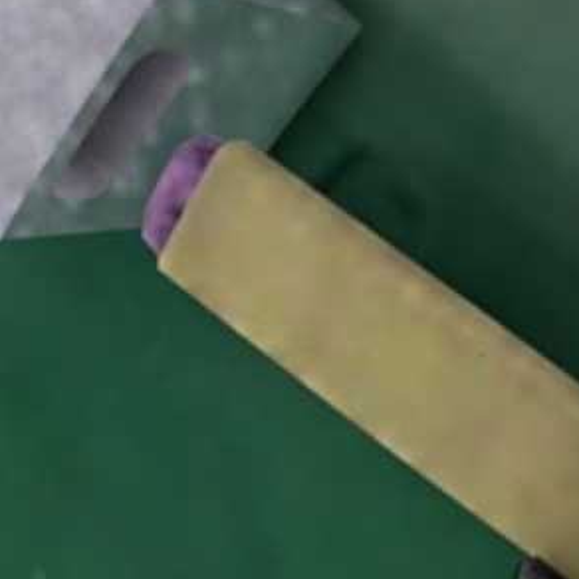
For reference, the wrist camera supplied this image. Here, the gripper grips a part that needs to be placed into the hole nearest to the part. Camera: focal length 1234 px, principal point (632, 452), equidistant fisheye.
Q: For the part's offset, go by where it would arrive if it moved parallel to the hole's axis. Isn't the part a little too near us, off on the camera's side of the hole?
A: Yes
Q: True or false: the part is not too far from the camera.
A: True
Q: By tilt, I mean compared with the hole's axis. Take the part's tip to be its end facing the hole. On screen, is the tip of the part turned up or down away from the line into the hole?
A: down
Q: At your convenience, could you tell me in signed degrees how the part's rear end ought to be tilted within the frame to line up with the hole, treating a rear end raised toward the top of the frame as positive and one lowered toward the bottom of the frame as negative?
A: -8°
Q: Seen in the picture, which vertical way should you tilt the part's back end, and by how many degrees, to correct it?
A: Down, 8°
